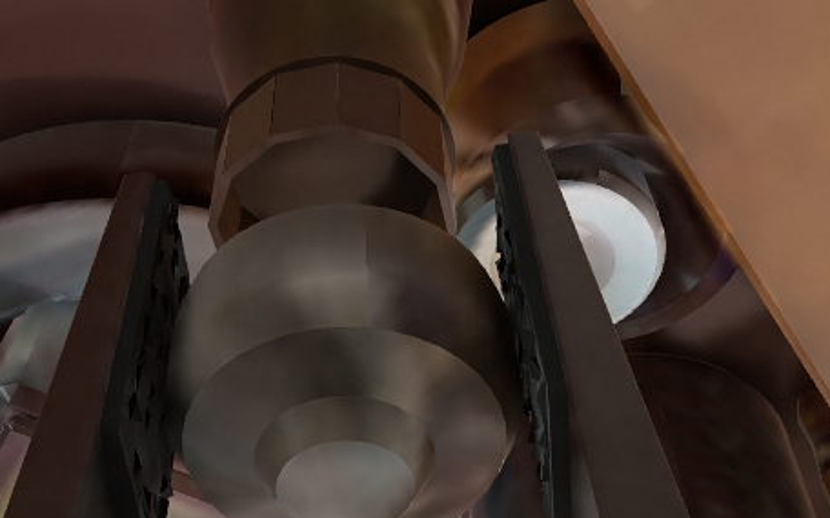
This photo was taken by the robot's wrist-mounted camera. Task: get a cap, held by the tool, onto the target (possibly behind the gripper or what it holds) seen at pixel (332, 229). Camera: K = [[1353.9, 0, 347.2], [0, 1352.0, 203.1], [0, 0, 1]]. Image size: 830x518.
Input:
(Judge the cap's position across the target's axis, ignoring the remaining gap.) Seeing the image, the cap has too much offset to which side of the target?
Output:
The right

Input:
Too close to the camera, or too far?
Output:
Too close.

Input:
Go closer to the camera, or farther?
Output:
Farther.

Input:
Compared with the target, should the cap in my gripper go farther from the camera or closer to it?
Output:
It should go farther from the camera.
